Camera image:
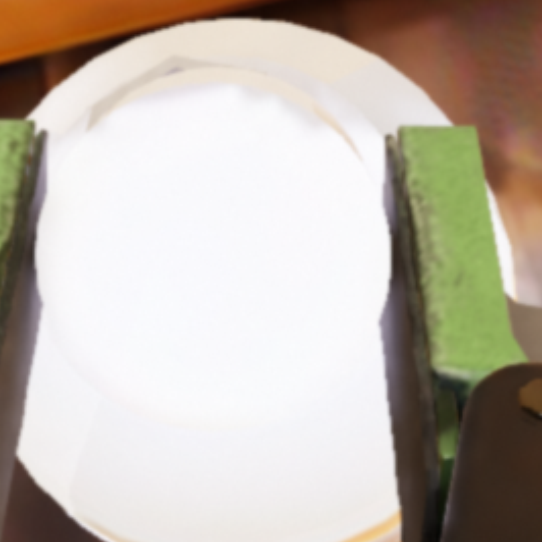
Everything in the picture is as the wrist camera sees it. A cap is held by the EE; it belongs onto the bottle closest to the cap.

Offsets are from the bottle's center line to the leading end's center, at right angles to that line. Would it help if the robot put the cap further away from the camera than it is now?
Yes

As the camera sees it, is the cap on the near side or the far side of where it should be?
the near side

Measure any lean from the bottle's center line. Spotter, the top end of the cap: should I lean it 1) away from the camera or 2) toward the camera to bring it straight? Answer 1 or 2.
1

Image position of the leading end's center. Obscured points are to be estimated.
(217, 225)

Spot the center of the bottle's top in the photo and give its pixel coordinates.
(192, 171)

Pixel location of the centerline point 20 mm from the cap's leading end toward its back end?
(210, 263)

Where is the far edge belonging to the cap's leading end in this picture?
(157, 78)

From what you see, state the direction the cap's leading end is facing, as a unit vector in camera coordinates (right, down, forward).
[0.09, -0.16, 0.98]

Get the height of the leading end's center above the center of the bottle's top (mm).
7.4 mm

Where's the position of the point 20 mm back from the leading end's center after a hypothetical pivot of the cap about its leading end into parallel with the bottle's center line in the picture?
(198, 171)

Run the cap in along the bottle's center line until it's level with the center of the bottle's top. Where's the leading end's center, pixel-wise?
(223, 242)

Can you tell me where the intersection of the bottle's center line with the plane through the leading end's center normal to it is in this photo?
(184, 152)
